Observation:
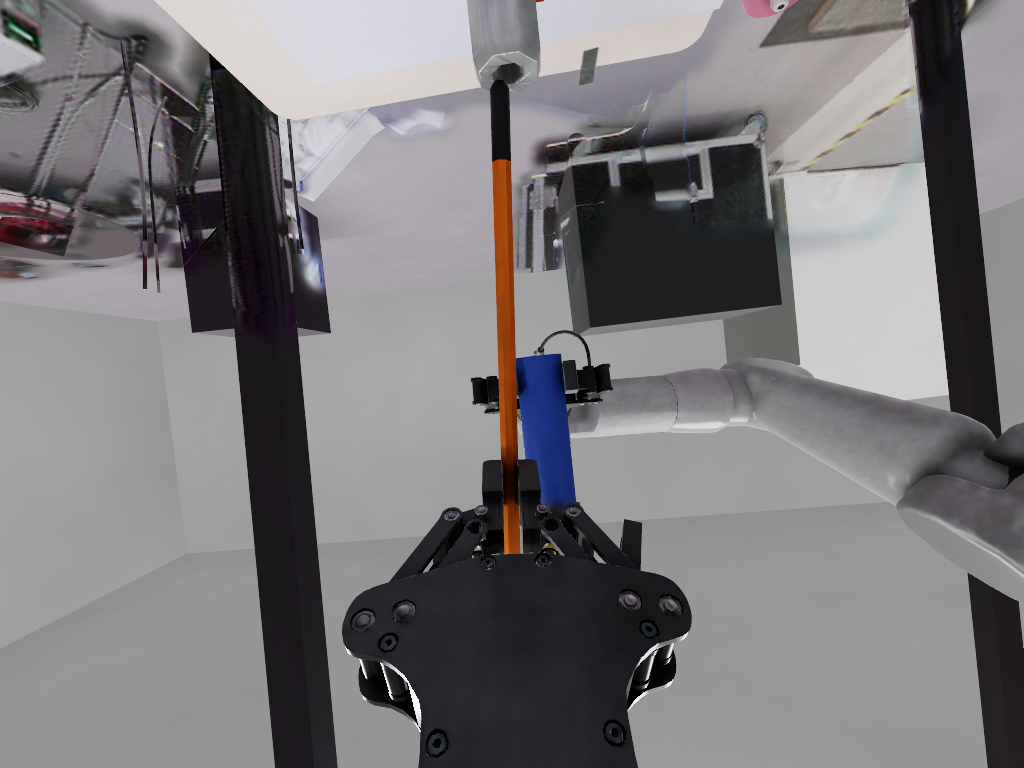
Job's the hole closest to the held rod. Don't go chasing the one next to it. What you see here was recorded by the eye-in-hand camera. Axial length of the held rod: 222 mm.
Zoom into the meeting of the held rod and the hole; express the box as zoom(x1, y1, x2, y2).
zoom(440, 40, 550, 150)
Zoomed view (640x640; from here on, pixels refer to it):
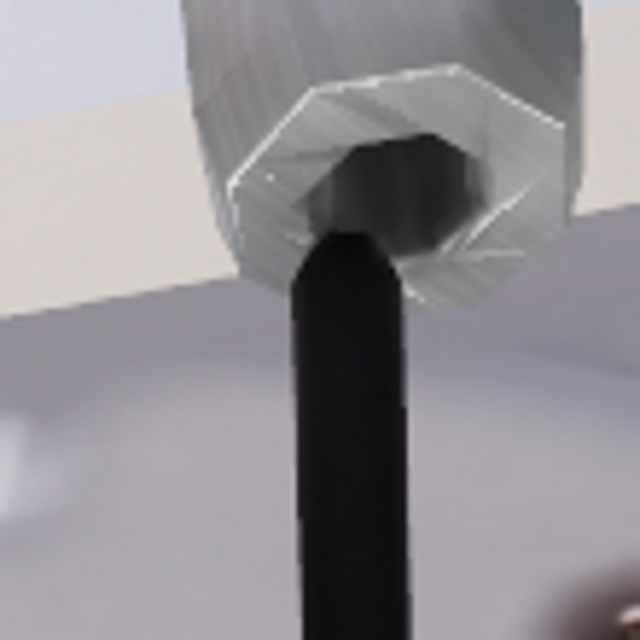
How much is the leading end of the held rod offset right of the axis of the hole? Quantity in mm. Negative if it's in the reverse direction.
-4
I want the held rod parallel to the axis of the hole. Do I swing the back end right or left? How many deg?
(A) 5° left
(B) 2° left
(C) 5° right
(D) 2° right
C
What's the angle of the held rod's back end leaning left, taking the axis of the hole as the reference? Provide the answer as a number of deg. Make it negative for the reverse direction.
5
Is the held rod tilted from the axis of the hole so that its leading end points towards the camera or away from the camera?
towards
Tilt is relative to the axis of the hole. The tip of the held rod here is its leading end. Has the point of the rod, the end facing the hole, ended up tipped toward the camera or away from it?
Toward the camera
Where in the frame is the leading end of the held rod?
(345, 245)
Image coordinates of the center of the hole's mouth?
(400, 207)
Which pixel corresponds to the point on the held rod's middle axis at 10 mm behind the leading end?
(350, 418)
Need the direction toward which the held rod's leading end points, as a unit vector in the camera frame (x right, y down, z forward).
[-0.02, -0.99, -0.14]
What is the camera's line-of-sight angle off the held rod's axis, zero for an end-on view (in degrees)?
62
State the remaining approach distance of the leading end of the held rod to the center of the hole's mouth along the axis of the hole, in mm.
2 mm
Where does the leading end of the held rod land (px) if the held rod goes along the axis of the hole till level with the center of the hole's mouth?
(341, 207)
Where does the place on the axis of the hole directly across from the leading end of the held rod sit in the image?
(404, 244)
